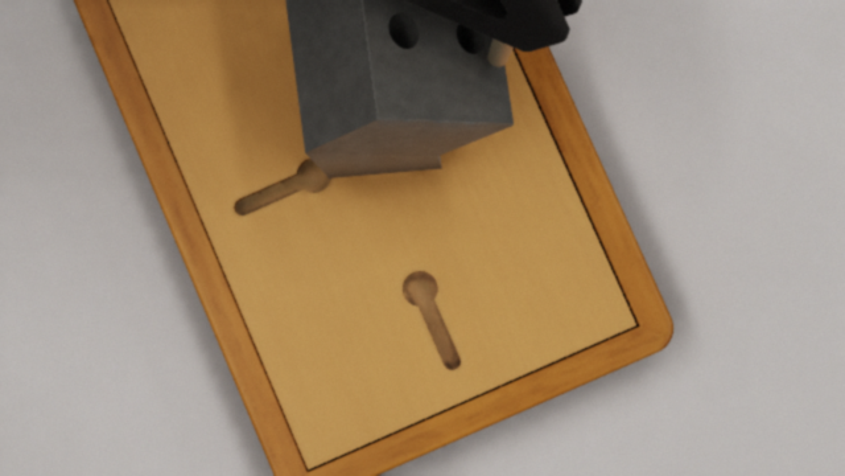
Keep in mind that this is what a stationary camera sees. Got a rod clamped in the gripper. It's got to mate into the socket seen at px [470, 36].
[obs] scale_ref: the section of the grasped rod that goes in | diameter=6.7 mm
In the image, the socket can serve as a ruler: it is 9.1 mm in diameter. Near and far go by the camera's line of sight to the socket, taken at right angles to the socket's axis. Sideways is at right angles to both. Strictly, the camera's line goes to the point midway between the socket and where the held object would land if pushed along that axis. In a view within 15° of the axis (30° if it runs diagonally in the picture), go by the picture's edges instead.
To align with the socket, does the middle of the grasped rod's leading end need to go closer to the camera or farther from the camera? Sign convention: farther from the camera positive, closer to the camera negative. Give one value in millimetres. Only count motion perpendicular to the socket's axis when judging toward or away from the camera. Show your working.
Leading end at (497, 59), socket at (470, 36)
Gap along the axis ≈ 3.6 mm
Pushed straight in, it lands at (488, 63)
Its miss has a component of 4.7 px farther from the camera
Scale that way ≈ 2.86 px/mm
Offset = 4.7 / 2.86 = 1.6 mm
Answer: -1.6
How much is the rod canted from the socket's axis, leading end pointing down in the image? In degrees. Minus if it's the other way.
24
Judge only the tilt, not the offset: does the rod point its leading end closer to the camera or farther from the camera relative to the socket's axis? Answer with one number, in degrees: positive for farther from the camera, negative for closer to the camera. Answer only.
18
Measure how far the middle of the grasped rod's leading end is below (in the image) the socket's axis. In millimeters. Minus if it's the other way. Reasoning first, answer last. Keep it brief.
Leading end at (497, 59), socket at (470, 36)
Gap along the axis ≈ 3.6 mm
Pushed straight in, it lands at (488, 63)
Its miss has a component of 31.2 px down in the image
Scale that way ≈ 3.96 px/mm
Offset = 31.2 / 3.96 = 7.9 mm
Answer: 7.9
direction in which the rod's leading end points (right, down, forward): [-0.16, 0.43, 0.89]
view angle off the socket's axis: 44°
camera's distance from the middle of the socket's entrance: 40.9 cm
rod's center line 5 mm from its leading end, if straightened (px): (509, 53)
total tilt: 29°
